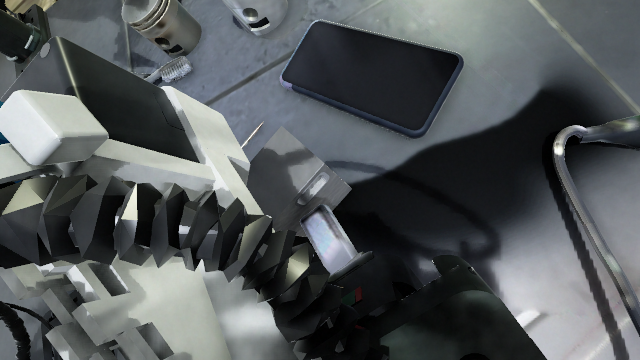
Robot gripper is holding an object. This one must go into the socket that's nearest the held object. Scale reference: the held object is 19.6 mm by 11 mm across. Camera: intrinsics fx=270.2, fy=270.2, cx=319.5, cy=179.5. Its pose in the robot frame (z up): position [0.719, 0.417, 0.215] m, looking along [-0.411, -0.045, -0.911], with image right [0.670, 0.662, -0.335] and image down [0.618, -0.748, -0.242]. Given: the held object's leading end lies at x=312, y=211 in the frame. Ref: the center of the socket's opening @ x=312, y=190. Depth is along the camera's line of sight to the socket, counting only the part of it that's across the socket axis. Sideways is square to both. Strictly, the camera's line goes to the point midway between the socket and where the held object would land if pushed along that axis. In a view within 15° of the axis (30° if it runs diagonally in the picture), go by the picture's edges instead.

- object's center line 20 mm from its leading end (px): x=329, y=239
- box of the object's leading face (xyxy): [298, 202, 325, 220]
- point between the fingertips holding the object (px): x=350, y=272
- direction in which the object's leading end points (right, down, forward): [-0.50, -0.78, 0.38]
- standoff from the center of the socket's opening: 10 mm
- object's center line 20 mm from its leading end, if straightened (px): x=334, y=234
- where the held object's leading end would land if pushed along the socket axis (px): x=302, y=201
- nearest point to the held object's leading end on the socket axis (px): x=322, y=200
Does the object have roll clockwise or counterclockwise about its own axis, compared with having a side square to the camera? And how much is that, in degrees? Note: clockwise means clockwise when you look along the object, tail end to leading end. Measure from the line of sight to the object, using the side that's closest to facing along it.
counterclockwise, 17 degrees
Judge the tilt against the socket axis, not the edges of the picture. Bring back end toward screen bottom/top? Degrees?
Toward screen top, 13°
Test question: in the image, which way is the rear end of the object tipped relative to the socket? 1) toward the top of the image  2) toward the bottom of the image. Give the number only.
2
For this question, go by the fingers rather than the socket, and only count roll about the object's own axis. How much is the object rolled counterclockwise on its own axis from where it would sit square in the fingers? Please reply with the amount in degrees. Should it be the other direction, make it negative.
0
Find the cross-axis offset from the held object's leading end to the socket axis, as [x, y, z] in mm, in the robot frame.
[0.0, 9.7, 0.0]
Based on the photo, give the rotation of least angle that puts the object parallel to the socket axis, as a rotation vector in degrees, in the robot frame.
[0, -1, 14]
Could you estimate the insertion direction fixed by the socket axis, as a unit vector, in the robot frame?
[-1.00, 0.00, 0.00]
